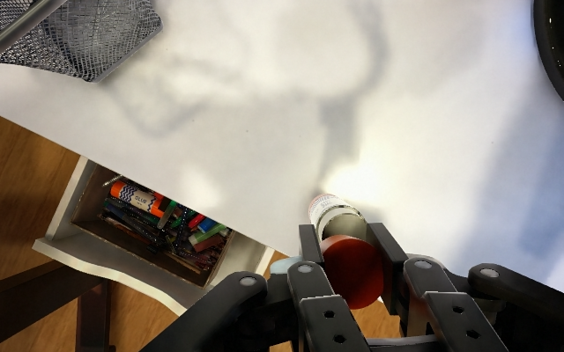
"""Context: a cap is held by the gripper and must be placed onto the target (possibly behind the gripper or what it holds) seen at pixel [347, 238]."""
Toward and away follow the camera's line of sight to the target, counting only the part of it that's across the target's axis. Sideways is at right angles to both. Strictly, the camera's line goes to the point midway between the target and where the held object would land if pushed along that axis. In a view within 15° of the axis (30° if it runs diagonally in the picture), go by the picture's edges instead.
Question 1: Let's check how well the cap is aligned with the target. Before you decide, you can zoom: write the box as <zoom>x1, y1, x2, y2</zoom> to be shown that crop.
<zoom>240, 160, 430, 350</zoom>
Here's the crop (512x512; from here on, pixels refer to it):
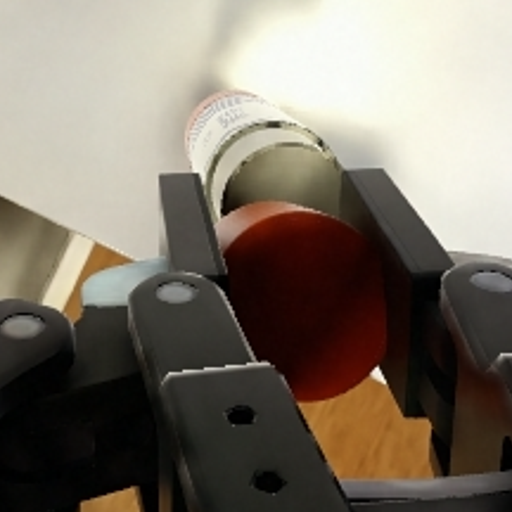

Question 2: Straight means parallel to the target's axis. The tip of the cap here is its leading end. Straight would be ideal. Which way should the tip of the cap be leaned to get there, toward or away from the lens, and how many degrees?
Toward the lens, 5°

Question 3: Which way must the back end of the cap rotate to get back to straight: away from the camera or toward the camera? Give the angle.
Away from the camera, 5°

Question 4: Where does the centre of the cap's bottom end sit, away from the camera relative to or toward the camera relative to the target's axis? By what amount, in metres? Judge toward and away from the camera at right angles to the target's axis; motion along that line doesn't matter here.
0.0073 m away

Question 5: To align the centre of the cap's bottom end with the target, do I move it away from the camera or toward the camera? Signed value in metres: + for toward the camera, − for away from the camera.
0.0073

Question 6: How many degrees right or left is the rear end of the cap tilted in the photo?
6° right.

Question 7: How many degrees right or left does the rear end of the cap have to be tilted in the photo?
6° left.

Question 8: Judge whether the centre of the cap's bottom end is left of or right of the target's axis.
left

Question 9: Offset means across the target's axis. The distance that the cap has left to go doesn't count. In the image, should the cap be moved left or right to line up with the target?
Right

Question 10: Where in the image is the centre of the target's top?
(289, 210)

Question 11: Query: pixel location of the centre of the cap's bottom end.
(273, 284)

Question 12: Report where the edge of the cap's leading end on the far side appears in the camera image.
(318, 355)

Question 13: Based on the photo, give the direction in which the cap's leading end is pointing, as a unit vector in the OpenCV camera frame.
[-0.02, 0.11, 0.99]

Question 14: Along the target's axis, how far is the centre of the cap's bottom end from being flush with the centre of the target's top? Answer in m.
Hard to tell from nearly end-on: probably 0.0030 to 0.0220 m. A side view would help.

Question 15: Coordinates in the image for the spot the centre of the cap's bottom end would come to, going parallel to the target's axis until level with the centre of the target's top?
(267, 273)

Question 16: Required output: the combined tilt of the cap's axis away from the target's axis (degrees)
8
